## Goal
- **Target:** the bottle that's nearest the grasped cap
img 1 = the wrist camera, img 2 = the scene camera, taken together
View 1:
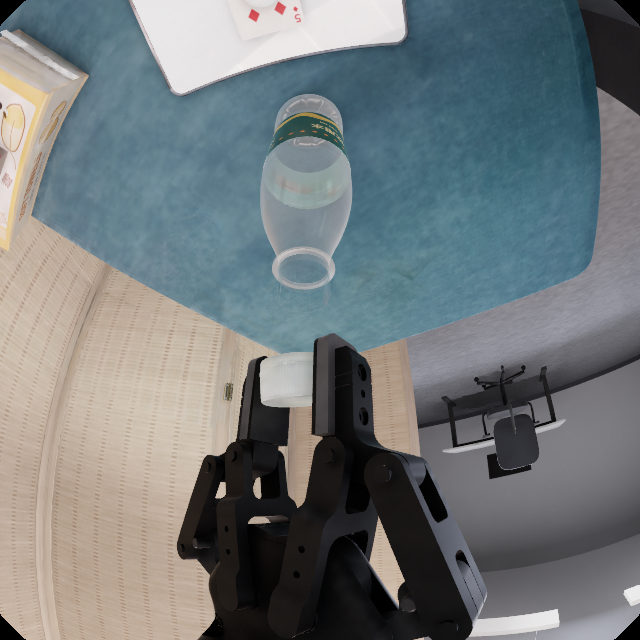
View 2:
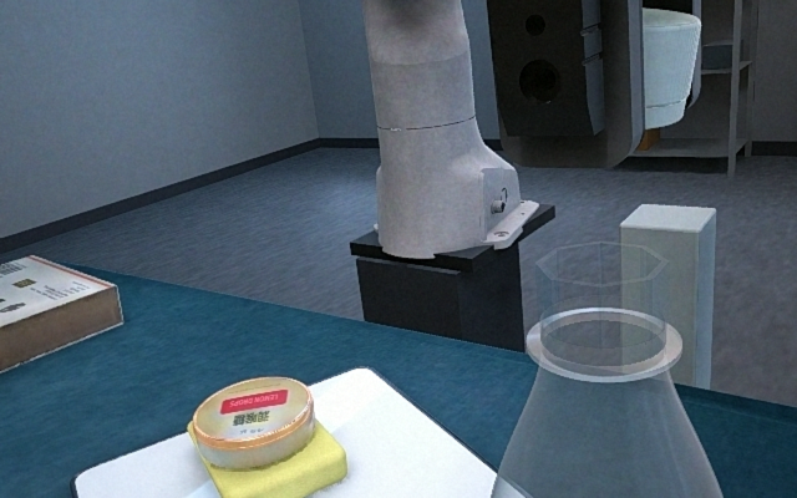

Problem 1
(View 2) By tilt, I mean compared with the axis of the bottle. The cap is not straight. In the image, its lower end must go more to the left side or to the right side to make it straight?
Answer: right
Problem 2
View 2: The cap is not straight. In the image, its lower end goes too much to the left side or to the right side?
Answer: left
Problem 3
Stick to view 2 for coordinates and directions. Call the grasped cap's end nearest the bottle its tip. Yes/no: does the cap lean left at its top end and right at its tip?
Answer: no
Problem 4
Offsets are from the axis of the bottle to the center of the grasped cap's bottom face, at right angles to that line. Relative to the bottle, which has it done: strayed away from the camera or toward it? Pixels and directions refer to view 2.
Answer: toward
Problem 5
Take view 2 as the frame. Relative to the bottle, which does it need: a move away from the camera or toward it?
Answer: away
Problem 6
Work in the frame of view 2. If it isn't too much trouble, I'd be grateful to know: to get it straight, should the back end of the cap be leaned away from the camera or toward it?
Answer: Away
